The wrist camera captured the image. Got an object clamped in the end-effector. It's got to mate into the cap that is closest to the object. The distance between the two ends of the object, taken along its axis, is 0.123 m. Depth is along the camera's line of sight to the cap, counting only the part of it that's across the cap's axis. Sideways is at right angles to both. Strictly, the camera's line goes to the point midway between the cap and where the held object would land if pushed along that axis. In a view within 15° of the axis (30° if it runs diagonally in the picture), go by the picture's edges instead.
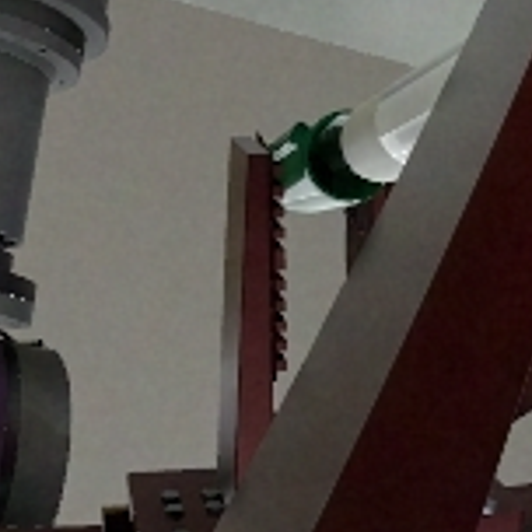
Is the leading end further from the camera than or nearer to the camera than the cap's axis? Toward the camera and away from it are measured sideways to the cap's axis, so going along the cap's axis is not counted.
further
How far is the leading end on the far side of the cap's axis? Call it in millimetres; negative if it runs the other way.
2.0
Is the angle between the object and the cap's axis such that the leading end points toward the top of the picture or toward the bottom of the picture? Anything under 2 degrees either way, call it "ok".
ok
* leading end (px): [380, 141]
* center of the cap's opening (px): [349, 155]
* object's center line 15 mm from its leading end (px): [405, 129]
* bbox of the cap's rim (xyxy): [308, 114, 390, 197]
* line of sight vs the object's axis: 16 degrees
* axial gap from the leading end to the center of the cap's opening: 13.2 mm
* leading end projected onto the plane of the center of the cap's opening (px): [361, 152]
